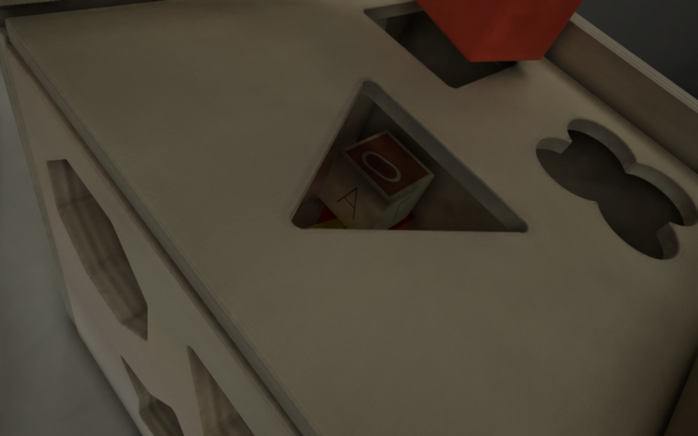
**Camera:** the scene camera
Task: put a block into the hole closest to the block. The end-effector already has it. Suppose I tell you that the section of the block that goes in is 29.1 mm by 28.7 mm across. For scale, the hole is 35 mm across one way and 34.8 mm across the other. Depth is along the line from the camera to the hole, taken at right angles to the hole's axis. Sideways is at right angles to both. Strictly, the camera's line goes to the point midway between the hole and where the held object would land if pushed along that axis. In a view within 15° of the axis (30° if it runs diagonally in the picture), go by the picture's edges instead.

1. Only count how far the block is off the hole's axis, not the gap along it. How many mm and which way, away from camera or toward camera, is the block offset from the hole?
4 mm away from the camera.

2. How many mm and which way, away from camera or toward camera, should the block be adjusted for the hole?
4 mm toward the camera.

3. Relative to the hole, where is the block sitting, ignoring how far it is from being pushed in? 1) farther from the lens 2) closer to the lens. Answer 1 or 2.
1

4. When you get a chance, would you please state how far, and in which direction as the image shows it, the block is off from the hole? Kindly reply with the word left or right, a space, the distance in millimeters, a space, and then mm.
right 7 mm

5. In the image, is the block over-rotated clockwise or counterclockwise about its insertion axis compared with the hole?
clockwise
